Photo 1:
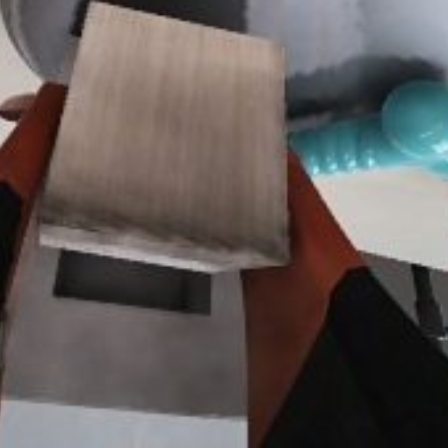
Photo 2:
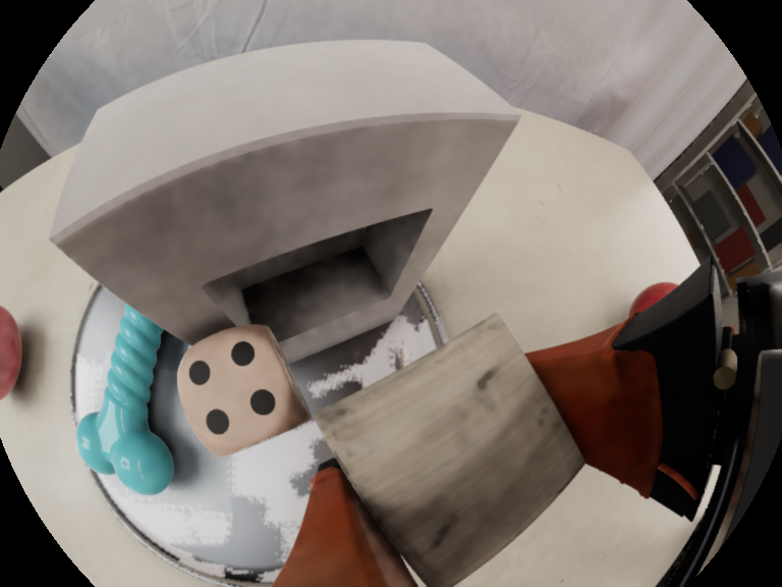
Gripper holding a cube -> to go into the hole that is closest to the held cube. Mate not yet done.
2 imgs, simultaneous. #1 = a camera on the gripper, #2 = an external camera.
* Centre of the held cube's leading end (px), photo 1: (139, 169)
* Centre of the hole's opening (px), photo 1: (142, 218)
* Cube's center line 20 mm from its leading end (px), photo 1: (152, 151)
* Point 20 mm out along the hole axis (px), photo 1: (157, 206)
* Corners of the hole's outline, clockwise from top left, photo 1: (81, 133), (213, 156), (211, 316), (51, 296)
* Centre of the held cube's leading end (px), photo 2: (394, 378)
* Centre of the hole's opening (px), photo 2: (325, 293)
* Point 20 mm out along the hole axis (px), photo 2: (356, 361)
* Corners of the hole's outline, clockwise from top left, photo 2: (199, 286), (433, 207), (389, 297), (260, 349)
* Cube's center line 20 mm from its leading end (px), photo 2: (430, 438)
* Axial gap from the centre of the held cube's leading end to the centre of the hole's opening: 28.0 mm
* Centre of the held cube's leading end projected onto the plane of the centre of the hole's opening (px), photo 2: (352, 294)
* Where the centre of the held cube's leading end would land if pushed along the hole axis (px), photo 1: (120, 190)
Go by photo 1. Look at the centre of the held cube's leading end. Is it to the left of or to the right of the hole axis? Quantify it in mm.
7.7 mm left
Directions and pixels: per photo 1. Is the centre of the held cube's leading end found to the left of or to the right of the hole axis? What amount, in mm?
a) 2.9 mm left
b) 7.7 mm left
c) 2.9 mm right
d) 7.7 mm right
b
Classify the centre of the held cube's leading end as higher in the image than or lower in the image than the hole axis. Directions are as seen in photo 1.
Higher
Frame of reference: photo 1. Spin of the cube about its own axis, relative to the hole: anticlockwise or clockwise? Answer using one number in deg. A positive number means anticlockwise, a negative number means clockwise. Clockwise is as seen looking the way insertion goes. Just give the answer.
-1
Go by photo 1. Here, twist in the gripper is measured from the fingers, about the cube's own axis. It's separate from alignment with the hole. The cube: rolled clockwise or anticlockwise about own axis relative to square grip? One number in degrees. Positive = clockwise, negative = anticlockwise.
1
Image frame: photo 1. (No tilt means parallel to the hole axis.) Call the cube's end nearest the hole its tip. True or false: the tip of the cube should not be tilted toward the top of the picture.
True
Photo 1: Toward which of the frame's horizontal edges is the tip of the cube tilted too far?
Toward the top edge
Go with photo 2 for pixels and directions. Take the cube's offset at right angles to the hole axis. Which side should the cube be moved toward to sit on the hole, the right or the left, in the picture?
left
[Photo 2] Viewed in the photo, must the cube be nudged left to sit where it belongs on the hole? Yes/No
Yes
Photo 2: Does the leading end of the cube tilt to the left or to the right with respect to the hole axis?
Left
